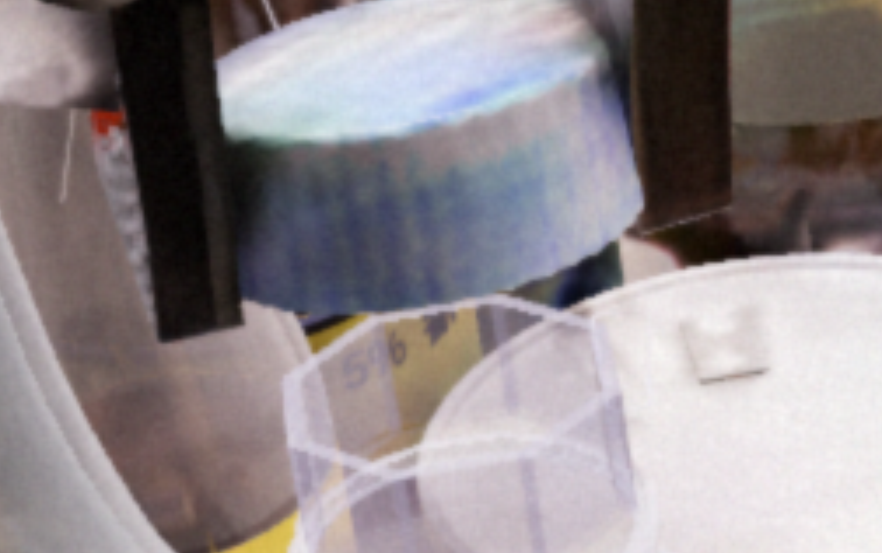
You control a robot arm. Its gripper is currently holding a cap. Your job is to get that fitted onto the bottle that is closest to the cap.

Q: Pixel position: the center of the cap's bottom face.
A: (427, 230)
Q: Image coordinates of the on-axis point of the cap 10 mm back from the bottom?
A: (407, 107)
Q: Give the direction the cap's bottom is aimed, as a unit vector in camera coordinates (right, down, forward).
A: [0.22, 0.88, 0.42]
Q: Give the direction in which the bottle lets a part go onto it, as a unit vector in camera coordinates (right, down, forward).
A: [0.23, 0.82, 0.53]
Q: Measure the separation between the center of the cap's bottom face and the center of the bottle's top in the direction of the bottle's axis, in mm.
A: 13.8 mm
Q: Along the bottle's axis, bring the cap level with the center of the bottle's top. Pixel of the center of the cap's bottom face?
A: (452, 383)
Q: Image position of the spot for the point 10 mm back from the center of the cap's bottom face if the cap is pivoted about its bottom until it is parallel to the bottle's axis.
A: (409, 114)
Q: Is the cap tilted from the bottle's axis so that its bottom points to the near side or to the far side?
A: Near side
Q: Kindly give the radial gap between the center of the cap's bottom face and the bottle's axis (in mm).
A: 0.3 mm
